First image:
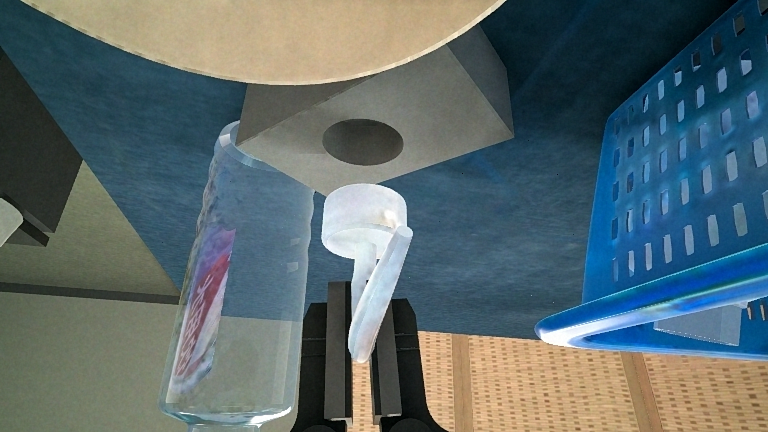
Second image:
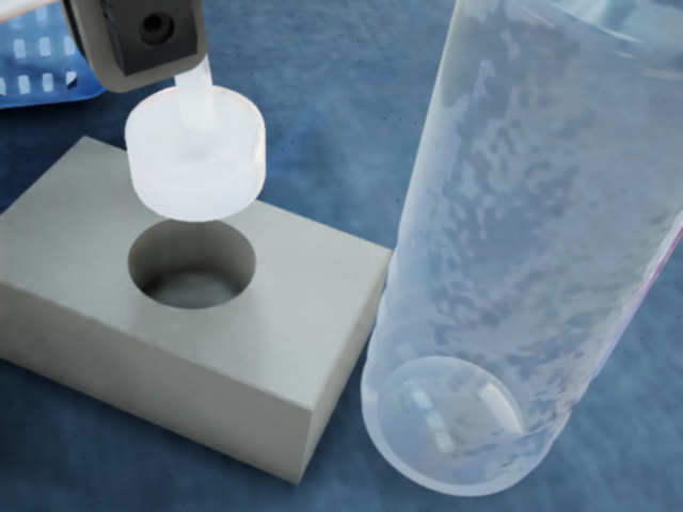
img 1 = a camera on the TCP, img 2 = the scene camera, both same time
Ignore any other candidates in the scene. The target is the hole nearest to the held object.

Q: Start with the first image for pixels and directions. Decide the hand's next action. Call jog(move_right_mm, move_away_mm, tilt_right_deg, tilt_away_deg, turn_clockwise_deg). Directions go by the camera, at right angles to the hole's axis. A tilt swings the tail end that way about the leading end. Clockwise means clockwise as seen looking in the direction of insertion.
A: jog(-2.3, -2.6, -2, 4, 0)
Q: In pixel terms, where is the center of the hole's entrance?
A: [362, 144]
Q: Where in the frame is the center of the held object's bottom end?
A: [365, 203]
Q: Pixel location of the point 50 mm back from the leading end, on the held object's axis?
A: [362, 338]
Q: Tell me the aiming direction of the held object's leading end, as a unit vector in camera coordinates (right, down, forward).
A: [0.00, -0.88, 0.48]
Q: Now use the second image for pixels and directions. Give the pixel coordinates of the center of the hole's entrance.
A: [192, 260]
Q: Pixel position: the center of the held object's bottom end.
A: [200, 179]
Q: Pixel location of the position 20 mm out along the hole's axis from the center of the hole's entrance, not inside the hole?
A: [193, 203]
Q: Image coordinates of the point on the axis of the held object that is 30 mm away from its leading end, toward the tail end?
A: [189, 73]
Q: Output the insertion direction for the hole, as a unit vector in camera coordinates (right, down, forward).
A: [-0.13, 0.68, 0.72]
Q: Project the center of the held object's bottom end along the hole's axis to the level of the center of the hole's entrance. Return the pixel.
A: [199, 251]
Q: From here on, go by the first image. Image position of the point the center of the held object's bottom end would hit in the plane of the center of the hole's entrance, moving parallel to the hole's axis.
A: [368, 148]
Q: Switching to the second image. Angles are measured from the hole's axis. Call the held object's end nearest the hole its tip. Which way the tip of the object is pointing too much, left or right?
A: It points too much to the right.
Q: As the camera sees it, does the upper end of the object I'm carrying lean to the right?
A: No
